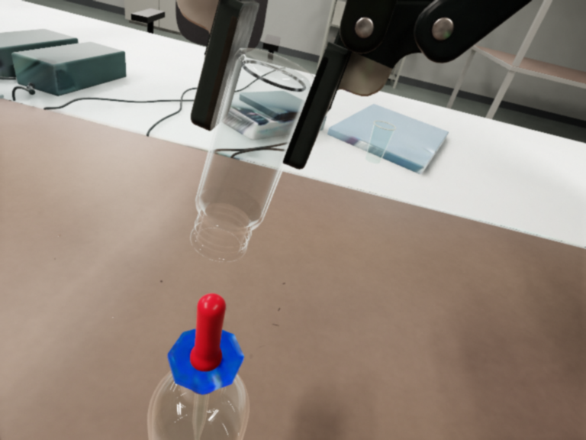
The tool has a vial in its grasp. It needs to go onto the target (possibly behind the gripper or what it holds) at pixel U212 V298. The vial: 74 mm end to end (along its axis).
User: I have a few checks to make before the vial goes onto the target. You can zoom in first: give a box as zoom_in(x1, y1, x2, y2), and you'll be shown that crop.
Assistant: zoom_in(110, 160, 320, 370)
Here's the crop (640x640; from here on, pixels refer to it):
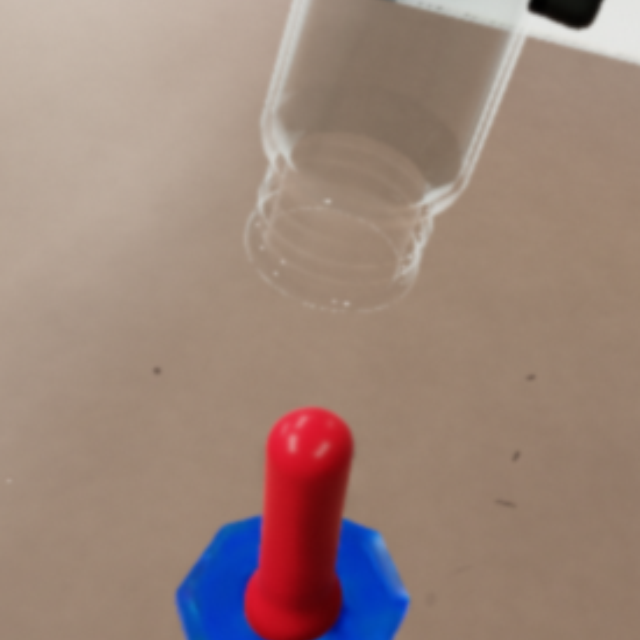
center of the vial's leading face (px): [331, 255]
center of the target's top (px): [313, 423]
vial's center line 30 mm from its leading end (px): [392, 70]
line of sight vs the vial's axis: 51°
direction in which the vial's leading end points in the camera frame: [-0.35, 0.78, 0.52]
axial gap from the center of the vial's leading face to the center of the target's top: 27.6 mm
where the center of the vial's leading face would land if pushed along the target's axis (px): [315, 399]
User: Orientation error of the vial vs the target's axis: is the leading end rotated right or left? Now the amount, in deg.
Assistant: left, 9°
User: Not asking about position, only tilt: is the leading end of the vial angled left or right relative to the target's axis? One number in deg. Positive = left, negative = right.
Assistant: 9
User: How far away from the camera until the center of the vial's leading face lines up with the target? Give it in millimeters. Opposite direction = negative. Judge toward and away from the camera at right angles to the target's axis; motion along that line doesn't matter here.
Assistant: -4.7
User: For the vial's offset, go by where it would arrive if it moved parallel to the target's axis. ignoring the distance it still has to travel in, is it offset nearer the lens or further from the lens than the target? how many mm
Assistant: further from the lens, 4.7 mm
